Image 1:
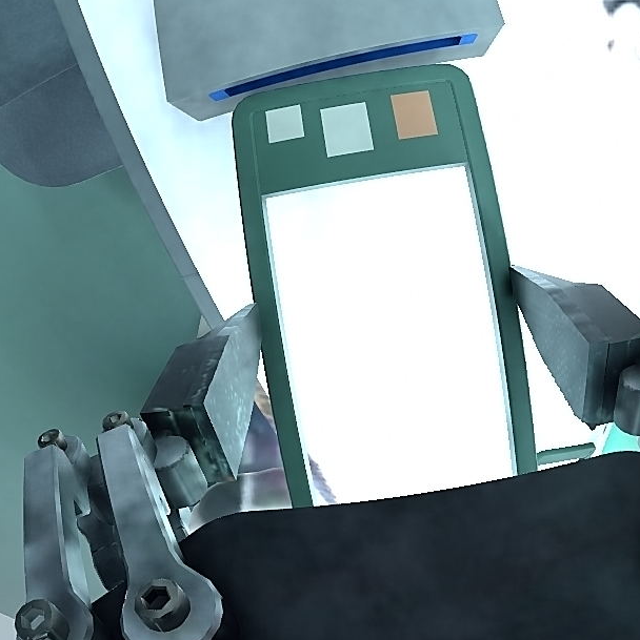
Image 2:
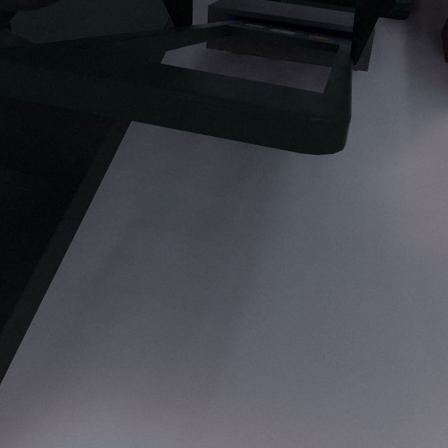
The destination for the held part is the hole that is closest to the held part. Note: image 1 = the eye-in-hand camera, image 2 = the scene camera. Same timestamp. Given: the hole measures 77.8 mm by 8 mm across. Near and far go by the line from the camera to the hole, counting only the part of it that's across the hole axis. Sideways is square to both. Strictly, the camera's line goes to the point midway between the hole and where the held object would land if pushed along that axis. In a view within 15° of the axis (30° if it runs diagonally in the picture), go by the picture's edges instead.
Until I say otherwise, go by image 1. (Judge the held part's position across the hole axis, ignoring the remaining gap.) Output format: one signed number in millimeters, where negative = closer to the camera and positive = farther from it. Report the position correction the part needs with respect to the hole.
-2.0
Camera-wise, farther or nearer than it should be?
Farther
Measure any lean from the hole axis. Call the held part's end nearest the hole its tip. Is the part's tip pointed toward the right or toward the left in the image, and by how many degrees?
Toward the right, 3°
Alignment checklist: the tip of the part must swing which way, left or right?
left
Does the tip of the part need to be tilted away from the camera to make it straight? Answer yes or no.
no
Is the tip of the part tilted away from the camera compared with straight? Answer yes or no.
yes
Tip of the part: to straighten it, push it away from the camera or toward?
Toward
